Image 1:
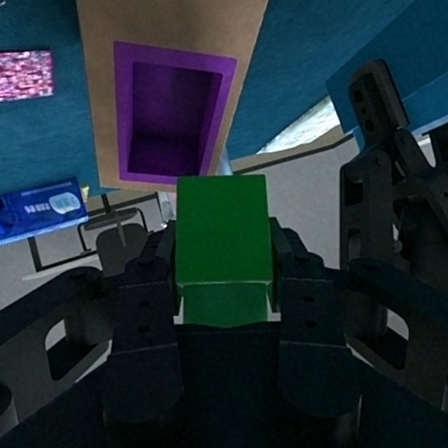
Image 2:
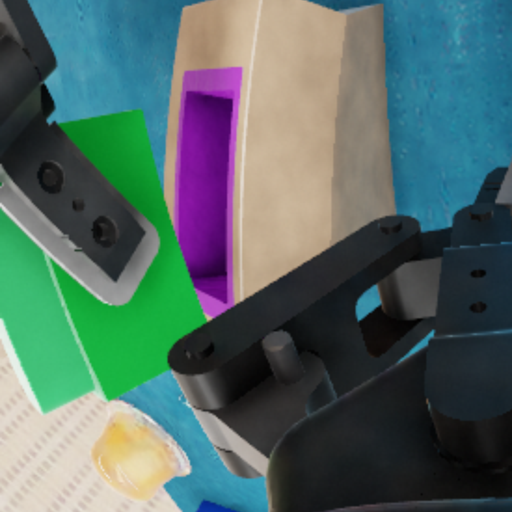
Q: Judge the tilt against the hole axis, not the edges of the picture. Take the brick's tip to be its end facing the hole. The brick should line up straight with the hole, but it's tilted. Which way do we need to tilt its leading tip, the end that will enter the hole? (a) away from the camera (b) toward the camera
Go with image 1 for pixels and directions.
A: a
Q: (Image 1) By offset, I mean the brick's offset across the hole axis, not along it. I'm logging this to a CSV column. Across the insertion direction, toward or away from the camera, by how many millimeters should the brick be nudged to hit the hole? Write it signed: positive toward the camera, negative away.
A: 11.7
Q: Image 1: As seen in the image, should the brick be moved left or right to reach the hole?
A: Left
